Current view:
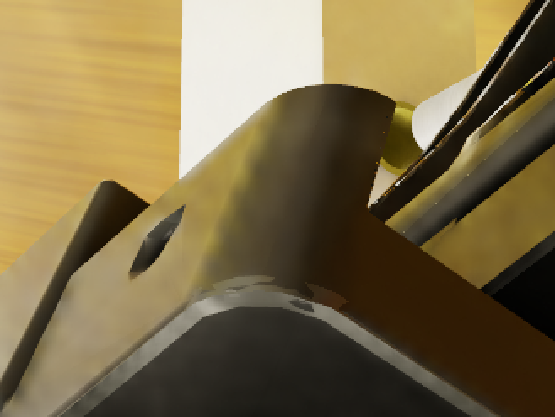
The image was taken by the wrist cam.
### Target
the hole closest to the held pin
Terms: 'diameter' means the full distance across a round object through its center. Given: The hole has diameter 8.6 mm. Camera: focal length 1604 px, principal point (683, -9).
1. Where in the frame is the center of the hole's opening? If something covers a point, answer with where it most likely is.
(401, 138)

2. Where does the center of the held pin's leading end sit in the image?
(431, 131)

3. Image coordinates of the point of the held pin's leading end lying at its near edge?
(408, 140)

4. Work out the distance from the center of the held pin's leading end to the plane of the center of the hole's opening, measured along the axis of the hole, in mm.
8 mm

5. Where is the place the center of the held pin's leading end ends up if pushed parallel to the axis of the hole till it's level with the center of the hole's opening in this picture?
(399, 143)

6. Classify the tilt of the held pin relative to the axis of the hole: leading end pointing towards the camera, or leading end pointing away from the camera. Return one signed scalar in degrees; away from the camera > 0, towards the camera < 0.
1
